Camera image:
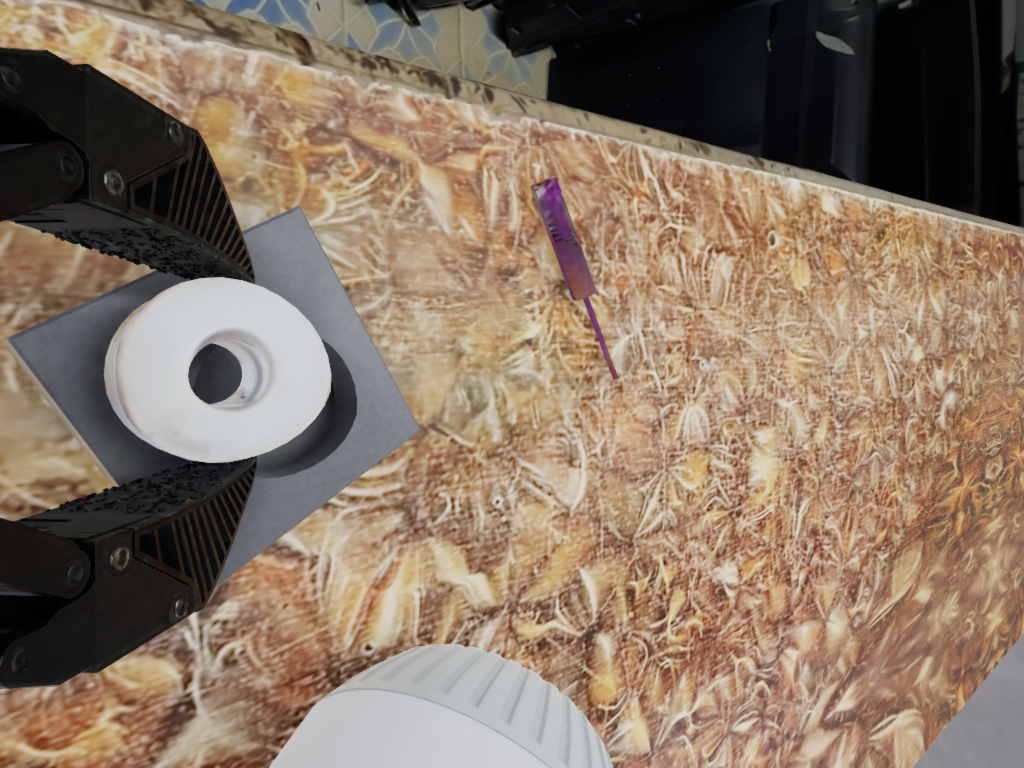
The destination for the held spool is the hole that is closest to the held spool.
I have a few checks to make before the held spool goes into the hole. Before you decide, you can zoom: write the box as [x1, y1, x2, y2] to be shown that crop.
[0, 60, 520, 580]
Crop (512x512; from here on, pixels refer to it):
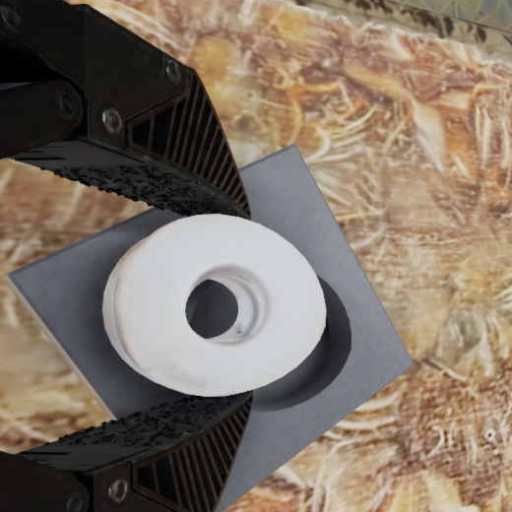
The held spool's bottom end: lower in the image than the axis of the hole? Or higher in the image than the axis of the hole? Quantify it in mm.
8 mm higher
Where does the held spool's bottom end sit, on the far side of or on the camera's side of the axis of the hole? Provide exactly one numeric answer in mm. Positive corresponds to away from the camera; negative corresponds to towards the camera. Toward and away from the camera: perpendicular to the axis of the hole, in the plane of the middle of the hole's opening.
-24
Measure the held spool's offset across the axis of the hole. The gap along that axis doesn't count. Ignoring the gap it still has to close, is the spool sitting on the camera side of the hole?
Yes
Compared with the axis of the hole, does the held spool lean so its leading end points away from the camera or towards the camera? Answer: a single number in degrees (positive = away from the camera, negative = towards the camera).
4
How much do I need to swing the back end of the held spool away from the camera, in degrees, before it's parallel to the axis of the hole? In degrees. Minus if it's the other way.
4
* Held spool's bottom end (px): (206, 310)
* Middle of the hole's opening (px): (276, 337)
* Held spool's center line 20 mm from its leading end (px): (220, 310)
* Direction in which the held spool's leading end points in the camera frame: [-0.58, -0.01, 0.81]
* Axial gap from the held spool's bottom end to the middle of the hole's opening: 5 mm
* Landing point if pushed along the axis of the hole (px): (202, 310)
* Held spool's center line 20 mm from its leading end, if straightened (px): (226, 309)
